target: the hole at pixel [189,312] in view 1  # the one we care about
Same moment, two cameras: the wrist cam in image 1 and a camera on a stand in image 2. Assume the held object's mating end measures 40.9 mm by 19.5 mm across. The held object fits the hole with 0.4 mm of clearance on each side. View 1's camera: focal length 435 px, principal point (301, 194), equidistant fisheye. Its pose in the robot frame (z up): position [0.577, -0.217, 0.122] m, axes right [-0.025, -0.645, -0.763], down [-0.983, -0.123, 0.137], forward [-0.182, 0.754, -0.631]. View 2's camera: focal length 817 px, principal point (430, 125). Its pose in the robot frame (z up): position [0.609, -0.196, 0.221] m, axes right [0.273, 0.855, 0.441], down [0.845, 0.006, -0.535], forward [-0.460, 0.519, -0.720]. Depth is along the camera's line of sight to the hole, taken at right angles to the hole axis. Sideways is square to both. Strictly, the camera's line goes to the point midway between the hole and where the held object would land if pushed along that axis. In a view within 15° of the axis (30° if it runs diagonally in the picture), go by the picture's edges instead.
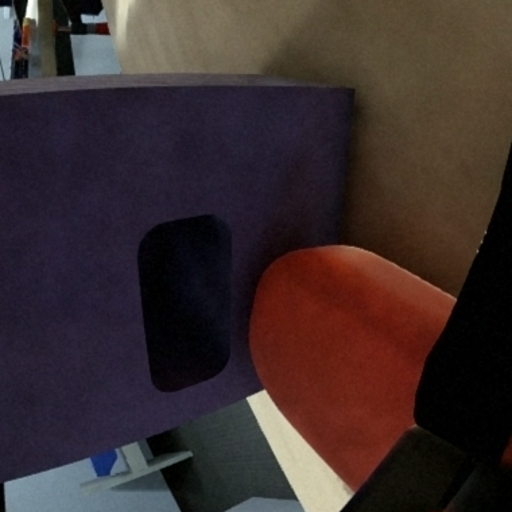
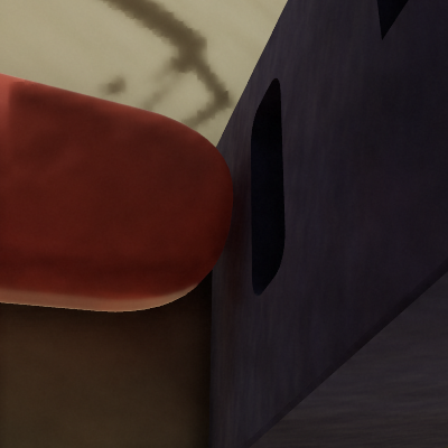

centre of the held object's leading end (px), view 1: (279, 297)
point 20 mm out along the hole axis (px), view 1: (242, 367)
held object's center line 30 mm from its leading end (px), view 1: (371, 377)
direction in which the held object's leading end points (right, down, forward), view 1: [-0.60, -0.36, 0.71]
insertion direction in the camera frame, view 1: [-0.64, -0.29, 0.71]
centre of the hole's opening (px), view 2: (266, 182)
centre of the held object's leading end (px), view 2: (223, 224)
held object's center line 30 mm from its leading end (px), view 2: (71, 197)
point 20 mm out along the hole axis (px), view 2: (158, 169)
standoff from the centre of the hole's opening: 2.7 mm
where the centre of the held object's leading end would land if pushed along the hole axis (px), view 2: (235, 225)
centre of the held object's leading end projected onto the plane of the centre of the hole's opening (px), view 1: (272, 292)
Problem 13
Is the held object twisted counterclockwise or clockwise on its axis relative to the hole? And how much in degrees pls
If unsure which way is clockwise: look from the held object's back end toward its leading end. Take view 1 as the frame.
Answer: clockwise, 7 degrees
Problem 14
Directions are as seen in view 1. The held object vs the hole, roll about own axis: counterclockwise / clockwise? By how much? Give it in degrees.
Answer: clockwise, 7 degrees
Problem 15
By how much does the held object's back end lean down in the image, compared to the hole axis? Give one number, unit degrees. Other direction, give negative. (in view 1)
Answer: 4
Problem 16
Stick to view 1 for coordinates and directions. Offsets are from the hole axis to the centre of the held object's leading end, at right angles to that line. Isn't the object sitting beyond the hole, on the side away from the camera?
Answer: Yes
